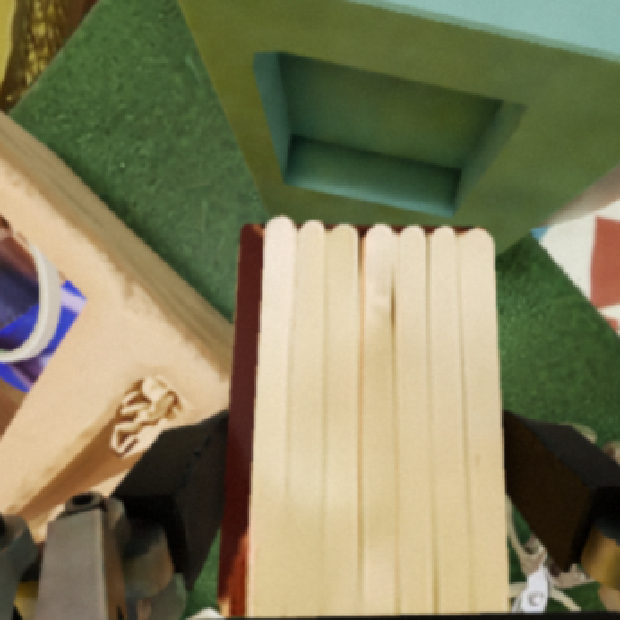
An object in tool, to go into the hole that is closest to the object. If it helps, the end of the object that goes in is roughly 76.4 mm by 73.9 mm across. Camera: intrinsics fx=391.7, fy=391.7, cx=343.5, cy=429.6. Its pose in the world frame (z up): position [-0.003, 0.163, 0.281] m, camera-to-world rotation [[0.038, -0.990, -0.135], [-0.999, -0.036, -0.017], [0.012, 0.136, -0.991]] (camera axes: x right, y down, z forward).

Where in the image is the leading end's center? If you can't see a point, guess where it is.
[357, 284]

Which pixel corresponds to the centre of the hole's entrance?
[377, 155]

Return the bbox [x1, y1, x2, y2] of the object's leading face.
[232, 215, 496, 325]

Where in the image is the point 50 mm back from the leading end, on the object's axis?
[359, 413]

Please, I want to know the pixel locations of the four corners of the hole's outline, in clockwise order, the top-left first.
[245, 43], [533, 106], [451, 218], [283, 183]

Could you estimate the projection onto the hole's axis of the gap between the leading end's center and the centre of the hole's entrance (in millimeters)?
43.9 mm

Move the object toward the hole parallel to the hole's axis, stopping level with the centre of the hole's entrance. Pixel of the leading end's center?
[379, 161]

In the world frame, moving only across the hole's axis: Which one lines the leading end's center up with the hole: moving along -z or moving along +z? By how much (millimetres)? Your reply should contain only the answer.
+z, 3.6 mm

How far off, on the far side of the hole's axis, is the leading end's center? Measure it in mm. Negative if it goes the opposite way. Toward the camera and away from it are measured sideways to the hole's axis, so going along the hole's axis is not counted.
3.6

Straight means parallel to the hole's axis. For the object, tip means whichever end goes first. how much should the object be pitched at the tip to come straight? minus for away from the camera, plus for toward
+17°

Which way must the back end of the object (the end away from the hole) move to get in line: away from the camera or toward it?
Away from the camera

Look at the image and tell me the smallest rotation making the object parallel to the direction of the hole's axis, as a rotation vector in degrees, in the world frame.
[-2, -16, -11]

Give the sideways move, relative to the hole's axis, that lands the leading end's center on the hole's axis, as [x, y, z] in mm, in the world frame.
[0.2, 1.1, 3.6]

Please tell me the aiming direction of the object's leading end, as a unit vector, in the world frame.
[0.96, 0.04, -0.28]

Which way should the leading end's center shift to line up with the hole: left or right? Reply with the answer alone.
left

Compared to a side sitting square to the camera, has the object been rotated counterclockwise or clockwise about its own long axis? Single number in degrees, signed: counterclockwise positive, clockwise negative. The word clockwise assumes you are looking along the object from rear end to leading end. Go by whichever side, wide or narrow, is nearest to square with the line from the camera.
-5
